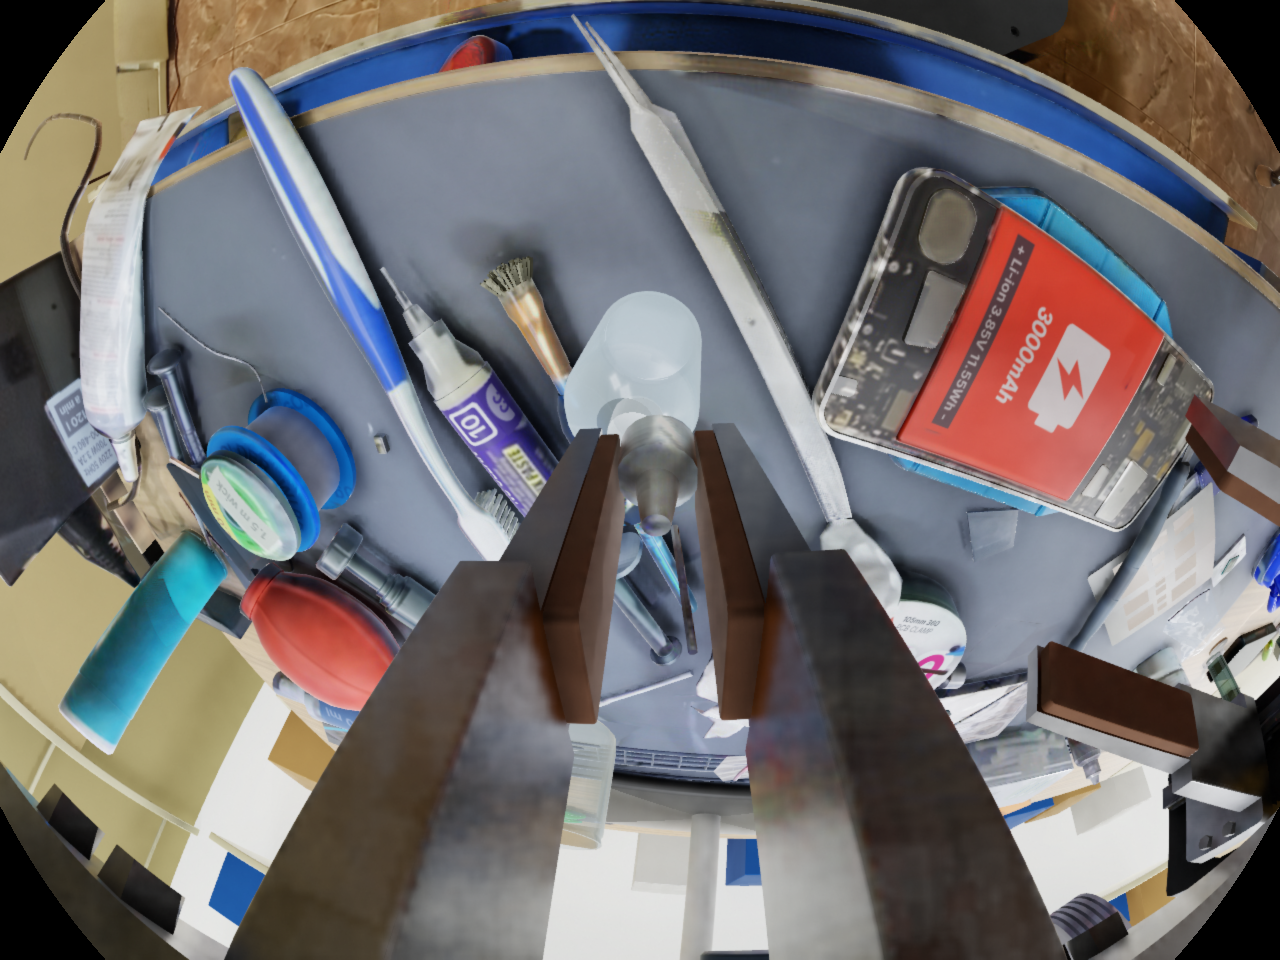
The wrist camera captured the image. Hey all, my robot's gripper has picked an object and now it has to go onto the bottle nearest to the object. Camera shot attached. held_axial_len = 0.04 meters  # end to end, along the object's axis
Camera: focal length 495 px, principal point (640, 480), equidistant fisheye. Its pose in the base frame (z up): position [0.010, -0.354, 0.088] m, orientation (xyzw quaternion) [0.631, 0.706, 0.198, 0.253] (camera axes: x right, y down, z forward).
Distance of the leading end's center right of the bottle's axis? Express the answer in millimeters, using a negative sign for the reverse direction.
+4.5
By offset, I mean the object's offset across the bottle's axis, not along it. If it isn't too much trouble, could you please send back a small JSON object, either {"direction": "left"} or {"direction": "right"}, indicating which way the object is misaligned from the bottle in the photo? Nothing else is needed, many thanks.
{"direction": "right"}
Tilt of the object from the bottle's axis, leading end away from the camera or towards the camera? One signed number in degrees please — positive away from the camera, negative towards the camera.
+1
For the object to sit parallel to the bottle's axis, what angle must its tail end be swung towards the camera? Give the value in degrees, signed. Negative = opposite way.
-1
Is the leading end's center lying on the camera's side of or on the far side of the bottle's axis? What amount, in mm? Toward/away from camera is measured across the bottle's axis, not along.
Camera's side, 0.7 mm
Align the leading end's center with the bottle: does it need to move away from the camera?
Yes
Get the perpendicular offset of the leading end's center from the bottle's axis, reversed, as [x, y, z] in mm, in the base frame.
[0.4, -4.6, 0.0]
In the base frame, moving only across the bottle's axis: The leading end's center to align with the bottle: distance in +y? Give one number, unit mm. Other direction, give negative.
-4.6
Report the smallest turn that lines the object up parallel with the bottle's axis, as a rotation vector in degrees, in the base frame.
[3, 1, 0]
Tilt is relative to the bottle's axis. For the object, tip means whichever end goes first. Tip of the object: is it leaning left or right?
Left.
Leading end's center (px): (658, 447)
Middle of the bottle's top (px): (634, 436)
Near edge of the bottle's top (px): (637, 412)
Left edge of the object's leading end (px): (620, 442)
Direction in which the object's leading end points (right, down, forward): [0.05, -0.59, 0.80]
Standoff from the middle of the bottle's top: 3.3 mm
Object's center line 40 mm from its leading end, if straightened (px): (629, 647)
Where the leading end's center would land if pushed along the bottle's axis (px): (659, 437)
